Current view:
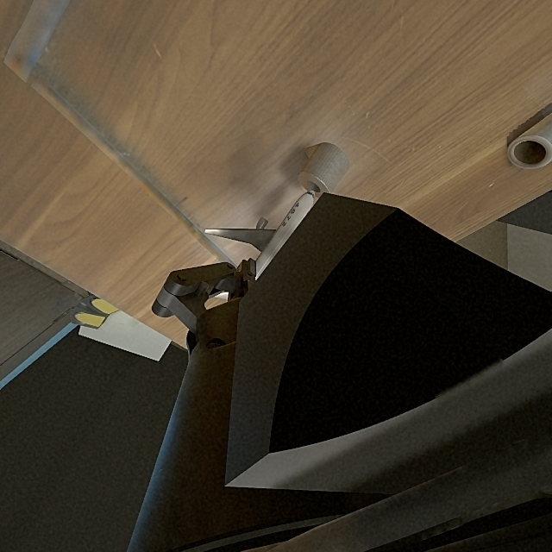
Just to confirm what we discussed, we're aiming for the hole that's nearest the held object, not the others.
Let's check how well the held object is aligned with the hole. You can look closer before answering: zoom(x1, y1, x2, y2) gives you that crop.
zoom(240, 150, 340, 250)
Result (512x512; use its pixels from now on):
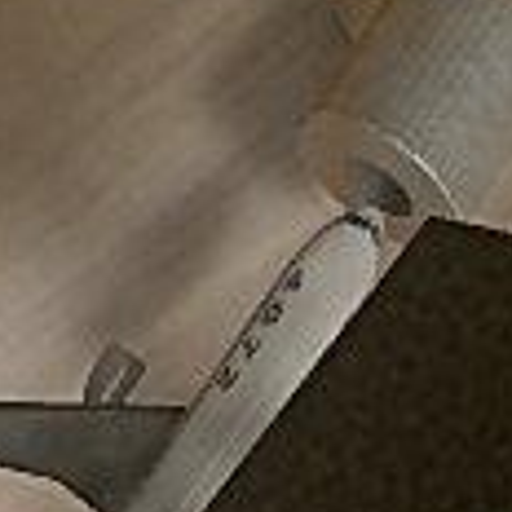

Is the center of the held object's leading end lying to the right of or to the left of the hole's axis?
Right

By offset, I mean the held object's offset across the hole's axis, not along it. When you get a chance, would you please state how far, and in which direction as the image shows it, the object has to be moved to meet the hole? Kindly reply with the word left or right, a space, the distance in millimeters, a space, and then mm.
left 2 mm

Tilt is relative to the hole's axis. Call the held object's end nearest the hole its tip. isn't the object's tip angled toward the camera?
yes
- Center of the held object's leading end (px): (376, 206)
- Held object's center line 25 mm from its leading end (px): (299, 318)
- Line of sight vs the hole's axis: 68 degrees
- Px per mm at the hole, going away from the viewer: 2.2
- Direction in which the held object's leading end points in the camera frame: [0.57, -0.80, -0.16]
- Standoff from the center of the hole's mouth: 3 mm
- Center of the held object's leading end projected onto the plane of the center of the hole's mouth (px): (385, 194)
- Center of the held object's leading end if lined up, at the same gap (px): (369, 200)
